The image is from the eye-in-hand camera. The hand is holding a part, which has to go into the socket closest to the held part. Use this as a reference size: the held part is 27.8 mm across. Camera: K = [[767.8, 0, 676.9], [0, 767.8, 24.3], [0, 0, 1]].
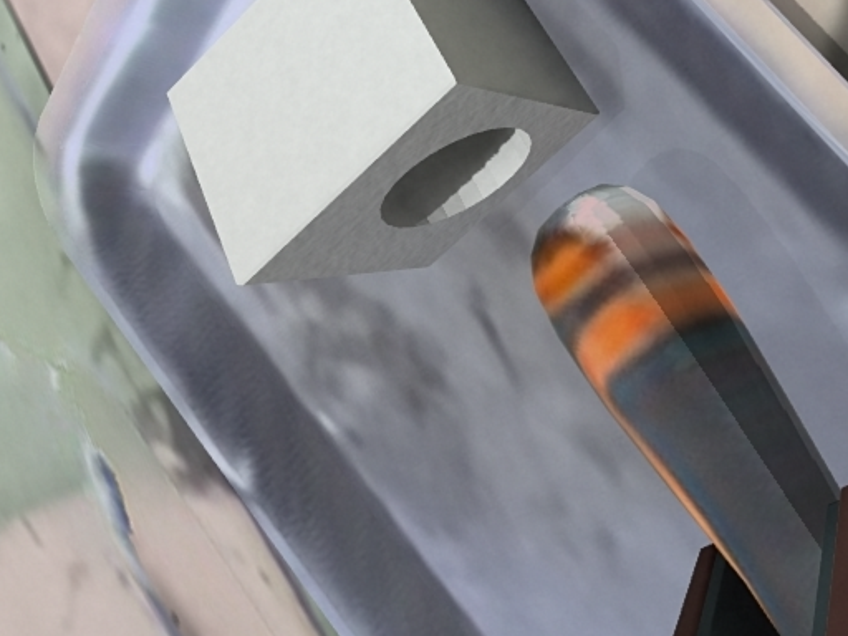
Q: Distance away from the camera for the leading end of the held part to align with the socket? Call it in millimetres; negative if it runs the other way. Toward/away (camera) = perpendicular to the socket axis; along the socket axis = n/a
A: +3.5
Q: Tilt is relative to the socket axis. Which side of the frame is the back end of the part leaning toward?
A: Right
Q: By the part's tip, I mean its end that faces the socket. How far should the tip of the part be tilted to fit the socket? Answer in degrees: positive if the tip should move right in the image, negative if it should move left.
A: +4°
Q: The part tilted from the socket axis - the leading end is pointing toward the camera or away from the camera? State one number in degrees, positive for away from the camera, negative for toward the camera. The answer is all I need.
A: -14
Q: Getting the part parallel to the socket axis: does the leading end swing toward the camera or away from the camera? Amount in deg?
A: 14 deg away
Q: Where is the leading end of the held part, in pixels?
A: (566, 202)
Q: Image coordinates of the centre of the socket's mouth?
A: (459, 178)
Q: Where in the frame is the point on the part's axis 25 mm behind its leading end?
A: (647, 320)
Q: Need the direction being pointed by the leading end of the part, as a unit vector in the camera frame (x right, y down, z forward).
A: [-0.59, -0.79, 0.18]
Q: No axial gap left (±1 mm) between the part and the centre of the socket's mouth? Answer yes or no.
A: no
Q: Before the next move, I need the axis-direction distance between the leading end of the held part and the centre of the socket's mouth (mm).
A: 16.4
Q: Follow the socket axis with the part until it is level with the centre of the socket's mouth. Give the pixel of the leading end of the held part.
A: (524, 132)
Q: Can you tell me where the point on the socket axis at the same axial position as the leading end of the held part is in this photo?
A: (499, 252)
